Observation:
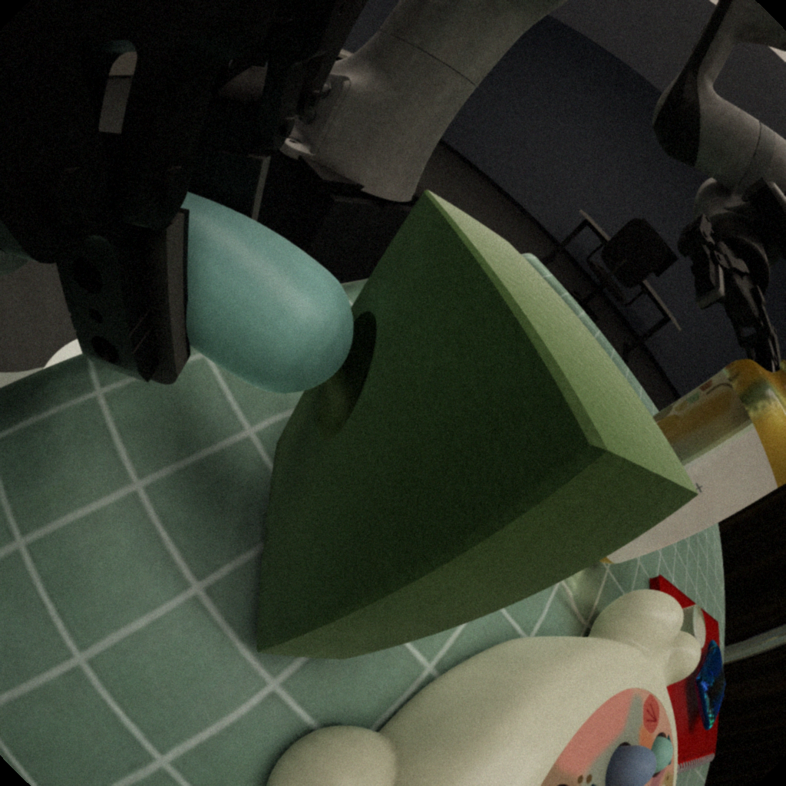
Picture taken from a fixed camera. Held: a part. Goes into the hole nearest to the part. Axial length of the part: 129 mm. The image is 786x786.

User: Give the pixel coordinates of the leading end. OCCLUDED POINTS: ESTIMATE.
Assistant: (340, 362)
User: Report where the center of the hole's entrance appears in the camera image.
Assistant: (343, 374)
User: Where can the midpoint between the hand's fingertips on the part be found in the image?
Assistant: (177, 292)
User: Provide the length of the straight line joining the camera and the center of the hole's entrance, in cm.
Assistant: 8.6 cm
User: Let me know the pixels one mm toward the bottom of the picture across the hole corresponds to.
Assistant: 4.3
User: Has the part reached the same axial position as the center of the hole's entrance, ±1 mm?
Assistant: Yes
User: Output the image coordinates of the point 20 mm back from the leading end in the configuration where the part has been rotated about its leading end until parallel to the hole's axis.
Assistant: (262, 332)
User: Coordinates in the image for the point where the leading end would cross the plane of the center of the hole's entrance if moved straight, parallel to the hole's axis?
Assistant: (343, 363)
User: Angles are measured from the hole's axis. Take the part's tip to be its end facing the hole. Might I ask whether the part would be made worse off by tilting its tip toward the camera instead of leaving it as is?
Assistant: No
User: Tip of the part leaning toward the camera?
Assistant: No
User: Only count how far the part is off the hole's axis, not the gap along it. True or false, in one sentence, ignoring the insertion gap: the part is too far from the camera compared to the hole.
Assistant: True, it is too far from the camera.
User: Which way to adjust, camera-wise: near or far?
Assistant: Near.
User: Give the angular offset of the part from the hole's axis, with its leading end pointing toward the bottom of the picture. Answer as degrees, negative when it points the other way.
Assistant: 13
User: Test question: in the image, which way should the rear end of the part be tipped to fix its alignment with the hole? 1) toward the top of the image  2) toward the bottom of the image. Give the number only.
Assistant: 2
